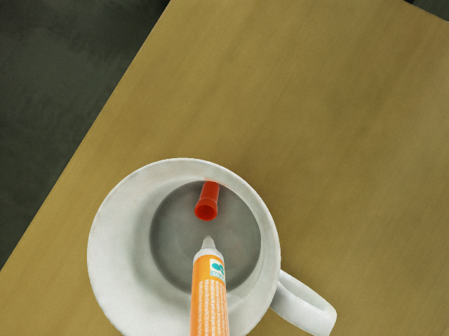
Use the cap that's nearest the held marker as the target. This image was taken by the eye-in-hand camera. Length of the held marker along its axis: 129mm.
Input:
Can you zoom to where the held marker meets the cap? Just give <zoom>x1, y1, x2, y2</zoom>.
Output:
<zoom>160, 180, 260, 280</zoom>
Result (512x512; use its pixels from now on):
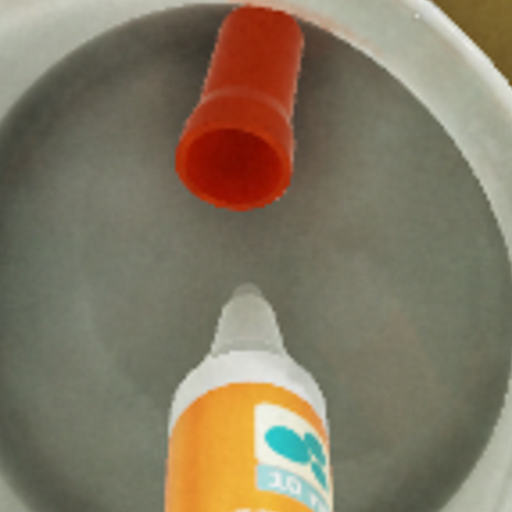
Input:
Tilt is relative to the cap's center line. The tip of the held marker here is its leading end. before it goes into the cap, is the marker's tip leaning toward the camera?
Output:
no
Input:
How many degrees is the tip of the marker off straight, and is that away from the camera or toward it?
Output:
16.6°, away from the camera
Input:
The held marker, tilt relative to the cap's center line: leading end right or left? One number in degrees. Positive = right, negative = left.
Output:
-5.6
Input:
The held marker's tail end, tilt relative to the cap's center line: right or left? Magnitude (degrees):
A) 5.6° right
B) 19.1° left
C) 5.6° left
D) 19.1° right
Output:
A
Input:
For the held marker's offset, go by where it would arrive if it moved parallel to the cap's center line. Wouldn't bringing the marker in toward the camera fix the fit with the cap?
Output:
Yes
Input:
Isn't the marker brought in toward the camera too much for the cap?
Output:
No
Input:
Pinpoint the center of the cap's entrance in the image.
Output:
(233,166)
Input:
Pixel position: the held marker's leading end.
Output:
(247,293)
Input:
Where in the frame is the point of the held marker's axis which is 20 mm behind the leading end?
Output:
(248,390)
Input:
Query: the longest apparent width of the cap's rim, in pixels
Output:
99
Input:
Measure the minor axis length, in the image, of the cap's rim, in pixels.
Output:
72
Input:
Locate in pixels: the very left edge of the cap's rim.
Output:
(184,156)
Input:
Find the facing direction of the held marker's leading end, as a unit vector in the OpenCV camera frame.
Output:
[-0.05, -0.33, 0.94]
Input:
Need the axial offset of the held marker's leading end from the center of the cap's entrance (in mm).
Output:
19
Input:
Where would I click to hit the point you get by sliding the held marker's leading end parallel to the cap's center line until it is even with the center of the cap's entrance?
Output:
(267,184)
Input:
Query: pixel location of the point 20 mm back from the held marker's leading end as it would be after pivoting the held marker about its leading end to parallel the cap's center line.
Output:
(222,427)
